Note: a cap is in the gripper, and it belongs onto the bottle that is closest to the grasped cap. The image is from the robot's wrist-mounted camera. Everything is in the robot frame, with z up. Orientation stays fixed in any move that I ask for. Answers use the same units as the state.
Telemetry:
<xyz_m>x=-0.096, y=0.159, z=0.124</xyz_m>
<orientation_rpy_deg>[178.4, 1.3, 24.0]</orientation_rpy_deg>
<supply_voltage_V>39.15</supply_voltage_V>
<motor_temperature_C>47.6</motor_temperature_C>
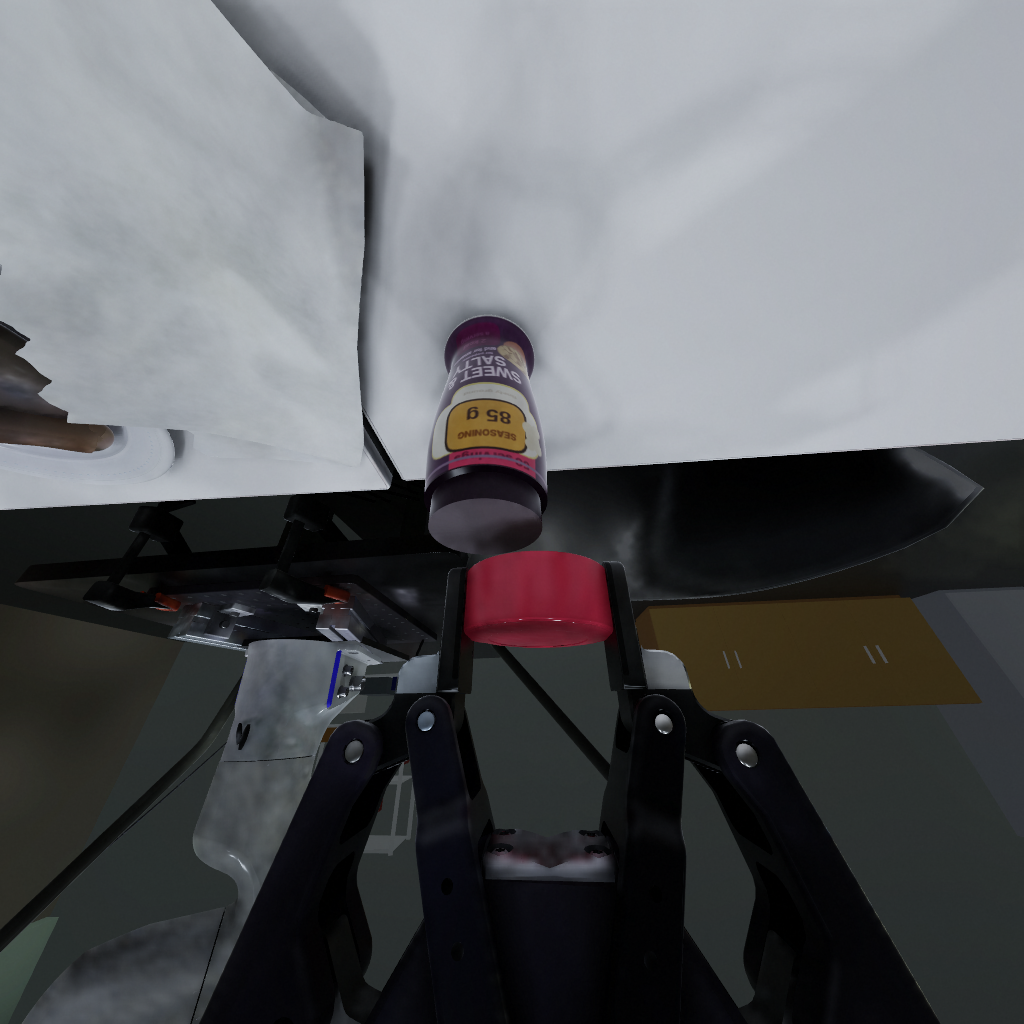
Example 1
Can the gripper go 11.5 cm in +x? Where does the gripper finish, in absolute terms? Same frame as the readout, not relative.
x=0.019, y=0.159, z=0.124
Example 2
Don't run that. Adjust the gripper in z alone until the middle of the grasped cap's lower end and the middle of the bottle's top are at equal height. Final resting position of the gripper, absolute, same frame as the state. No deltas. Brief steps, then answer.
Now at x=-0.096, y=0.159, z=0.124
Move by x=0.000, y=0.000, z=-0.017
x: -0.096 + 0.000 = -0.096
y: 0.159 + 0.000 = 0.159
z: 0.124 - 0.017 = 0.107
=> x=-0.096, y=0.159, z=0.107
